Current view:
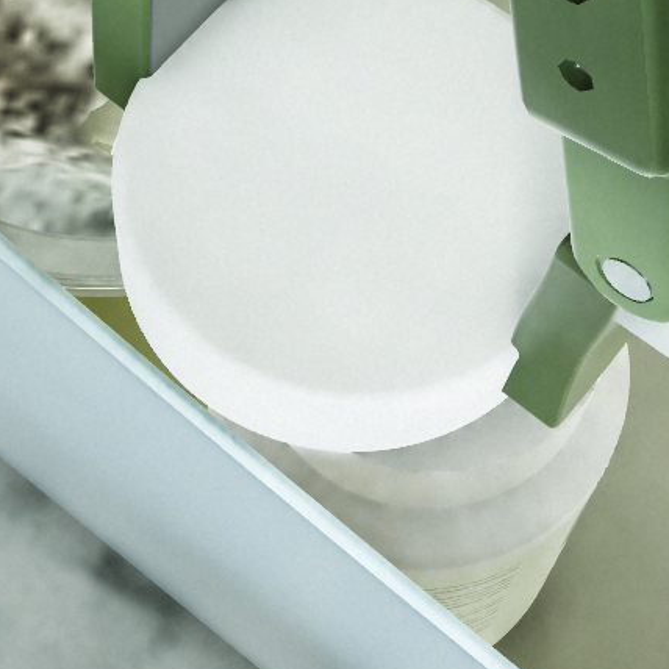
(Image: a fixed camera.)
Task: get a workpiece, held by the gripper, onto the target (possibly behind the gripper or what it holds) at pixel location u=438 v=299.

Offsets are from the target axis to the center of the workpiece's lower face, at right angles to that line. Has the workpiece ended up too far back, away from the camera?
No
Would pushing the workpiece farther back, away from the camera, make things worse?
No
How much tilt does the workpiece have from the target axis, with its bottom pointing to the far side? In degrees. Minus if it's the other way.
1
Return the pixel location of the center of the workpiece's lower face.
[354, 232]
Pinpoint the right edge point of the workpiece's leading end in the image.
[578, 275]
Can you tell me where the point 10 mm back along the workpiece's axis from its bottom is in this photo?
[359, 194]
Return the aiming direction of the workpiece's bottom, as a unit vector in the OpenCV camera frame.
[-0.18, 0.40, 0.90]
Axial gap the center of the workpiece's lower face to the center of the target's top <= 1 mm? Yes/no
no
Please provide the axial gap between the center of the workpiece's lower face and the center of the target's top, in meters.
0.0231
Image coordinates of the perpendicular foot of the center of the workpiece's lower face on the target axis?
[458, 219]
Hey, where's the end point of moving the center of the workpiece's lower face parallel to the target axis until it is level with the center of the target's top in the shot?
[343, 312]
